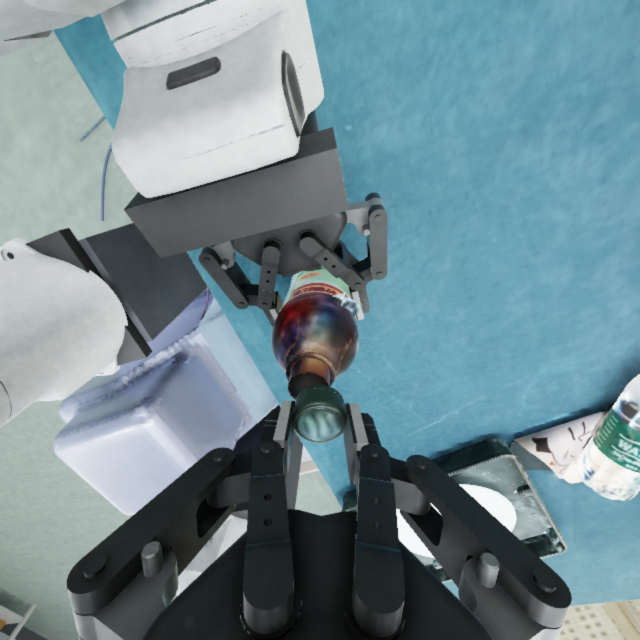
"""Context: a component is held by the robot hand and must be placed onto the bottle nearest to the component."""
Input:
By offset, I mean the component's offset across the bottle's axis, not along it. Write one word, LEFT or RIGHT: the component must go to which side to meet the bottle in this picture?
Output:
LEFT
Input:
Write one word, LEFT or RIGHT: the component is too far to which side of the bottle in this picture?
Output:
RIGHT
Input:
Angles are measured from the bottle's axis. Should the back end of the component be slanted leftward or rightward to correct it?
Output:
It should be slanted leftward.
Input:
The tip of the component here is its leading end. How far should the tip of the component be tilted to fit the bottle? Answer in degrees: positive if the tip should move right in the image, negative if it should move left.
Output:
+3°
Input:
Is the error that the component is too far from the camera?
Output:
Yes
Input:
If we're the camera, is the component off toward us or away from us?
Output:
away from us
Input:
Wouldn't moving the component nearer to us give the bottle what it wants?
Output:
Yes
